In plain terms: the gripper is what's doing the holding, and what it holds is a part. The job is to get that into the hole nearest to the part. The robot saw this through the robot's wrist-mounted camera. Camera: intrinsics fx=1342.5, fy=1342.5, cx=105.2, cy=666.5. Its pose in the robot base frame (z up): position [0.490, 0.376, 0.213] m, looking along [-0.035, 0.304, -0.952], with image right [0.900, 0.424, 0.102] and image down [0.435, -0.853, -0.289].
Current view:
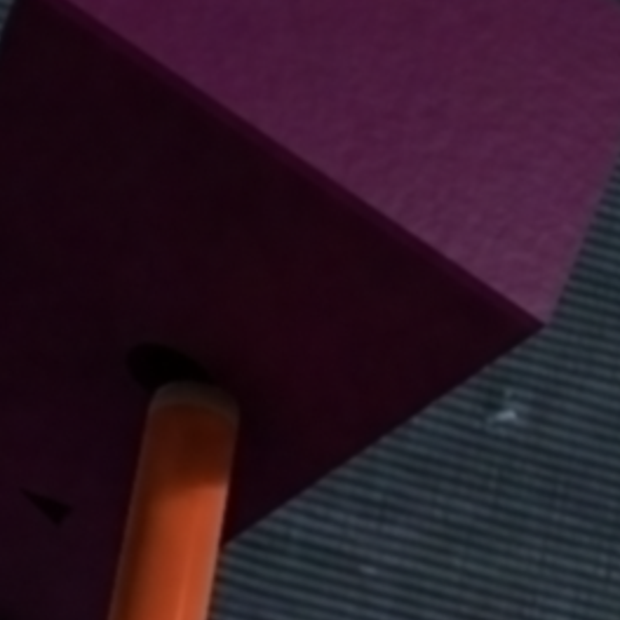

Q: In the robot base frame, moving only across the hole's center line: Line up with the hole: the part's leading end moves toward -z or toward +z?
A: -z
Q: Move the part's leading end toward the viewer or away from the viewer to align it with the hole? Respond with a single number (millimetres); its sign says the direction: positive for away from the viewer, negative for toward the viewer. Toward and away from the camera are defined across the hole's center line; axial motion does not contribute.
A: 2
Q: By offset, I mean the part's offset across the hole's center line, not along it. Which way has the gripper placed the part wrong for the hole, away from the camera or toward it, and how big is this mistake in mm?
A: Toward the camera, 2 mm.
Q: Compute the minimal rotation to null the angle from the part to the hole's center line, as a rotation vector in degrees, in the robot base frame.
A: [1, 0, -15]
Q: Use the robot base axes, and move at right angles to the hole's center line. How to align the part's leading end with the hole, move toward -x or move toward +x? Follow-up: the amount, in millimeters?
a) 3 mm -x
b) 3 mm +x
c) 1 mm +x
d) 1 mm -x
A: a
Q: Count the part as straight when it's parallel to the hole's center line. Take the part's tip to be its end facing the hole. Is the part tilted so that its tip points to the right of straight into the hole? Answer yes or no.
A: no
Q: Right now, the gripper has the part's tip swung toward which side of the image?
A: Left
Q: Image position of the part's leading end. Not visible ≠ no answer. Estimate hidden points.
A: [195, 404]
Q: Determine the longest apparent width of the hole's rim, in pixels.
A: 101
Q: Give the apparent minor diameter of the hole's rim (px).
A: 51
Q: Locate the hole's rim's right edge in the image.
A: [215, 400]
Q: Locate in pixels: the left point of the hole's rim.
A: [126, 353]
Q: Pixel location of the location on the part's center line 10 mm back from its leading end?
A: [178, 499]
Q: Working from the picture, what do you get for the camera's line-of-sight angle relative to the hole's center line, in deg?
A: 60
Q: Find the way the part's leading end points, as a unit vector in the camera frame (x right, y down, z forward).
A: [0.18, -0.93, 0.33]
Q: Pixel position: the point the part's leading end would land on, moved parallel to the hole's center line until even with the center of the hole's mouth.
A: [207, 381]
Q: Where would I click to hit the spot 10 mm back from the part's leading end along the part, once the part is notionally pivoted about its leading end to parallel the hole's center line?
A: [151, 491]
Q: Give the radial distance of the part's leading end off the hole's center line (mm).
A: 4
